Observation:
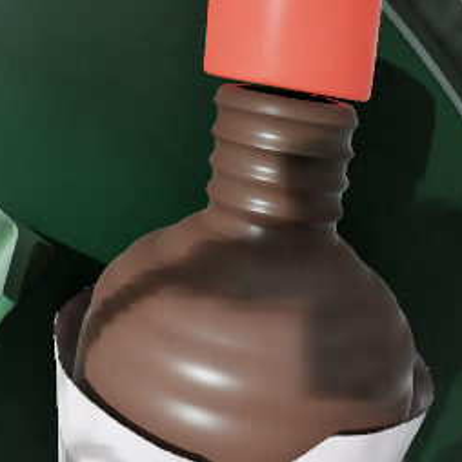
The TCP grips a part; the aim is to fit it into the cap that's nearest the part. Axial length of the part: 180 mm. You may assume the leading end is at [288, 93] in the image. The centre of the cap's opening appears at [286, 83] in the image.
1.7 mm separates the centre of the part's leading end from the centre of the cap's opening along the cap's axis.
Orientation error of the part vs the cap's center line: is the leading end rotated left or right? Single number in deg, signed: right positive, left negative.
0
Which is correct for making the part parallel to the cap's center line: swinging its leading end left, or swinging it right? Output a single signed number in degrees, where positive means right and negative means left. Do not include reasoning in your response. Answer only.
0
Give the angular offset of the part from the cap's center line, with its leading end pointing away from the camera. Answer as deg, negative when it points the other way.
0
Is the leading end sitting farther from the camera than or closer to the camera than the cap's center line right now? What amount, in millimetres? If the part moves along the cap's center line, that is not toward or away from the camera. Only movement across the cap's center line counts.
Can't tell exactly from this view: probably between 7.0 mm closer and 20.0 mm farther. A closer look or another angle would help.
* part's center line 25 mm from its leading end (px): [270, 230]
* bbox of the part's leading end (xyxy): [217, 82, 358, 108]
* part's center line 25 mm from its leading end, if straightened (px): [269, 230]
